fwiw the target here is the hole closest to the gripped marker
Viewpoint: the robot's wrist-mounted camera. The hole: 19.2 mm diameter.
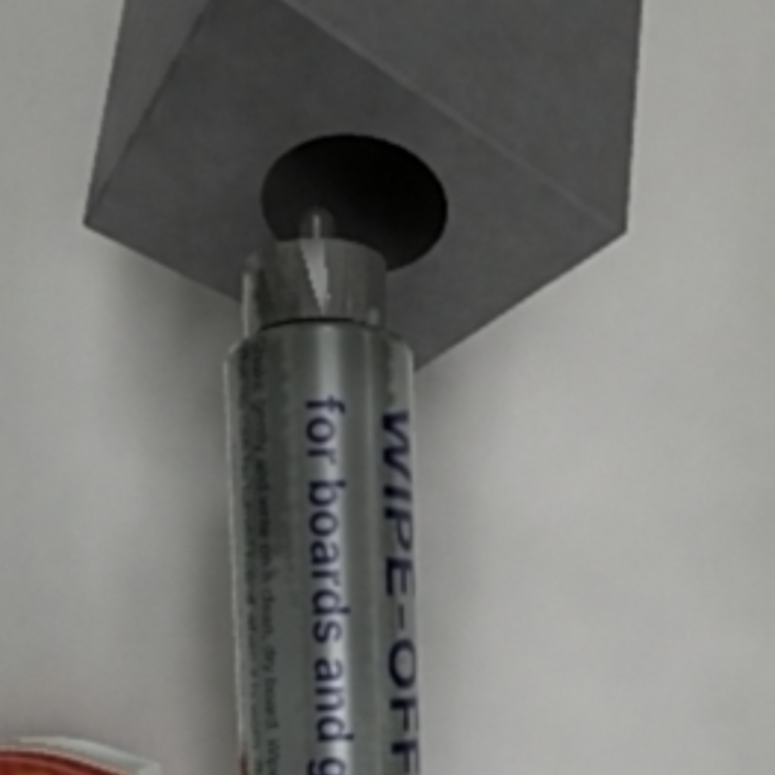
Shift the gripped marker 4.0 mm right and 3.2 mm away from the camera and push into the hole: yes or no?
No. Tilt the gripped marker's rear end 10 deg left and 13 deg toward the camera, pivoting on its leading end. Then make that move, and push it straight in.
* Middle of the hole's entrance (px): (353, 211)
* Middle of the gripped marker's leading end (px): (313, 209)
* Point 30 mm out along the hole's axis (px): (318, 484)
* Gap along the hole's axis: 3.1 mm
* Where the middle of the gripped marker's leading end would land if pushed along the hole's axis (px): (317, 181)
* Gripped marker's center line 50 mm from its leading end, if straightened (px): (245, 706)
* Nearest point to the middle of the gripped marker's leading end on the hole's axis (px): (350, 238)
